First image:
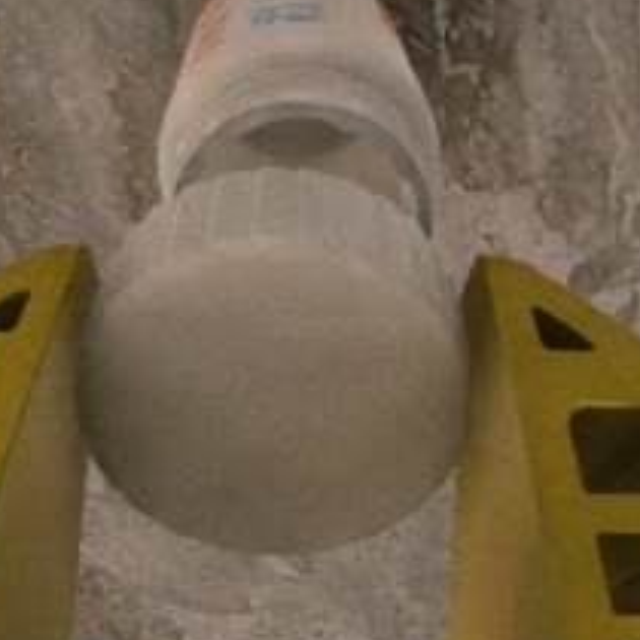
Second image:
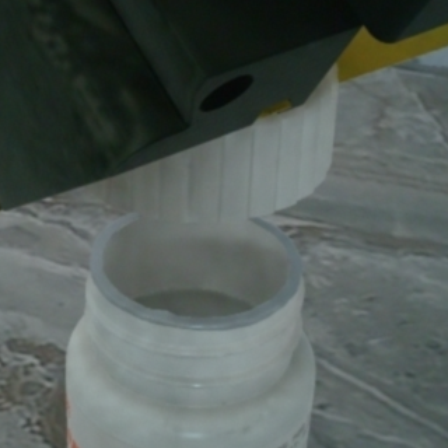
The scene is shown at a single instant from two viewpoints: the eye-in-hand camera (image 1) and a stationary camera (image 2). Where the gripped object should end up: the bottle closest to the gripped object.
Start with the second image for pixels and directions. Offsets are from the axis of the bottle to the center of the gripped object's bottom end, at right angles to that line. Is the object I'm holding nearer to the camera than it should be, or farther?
It's nearer than it should be.

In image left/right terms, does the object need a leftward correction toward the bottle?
No

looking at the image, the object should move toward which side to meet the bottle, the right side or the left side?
the right side
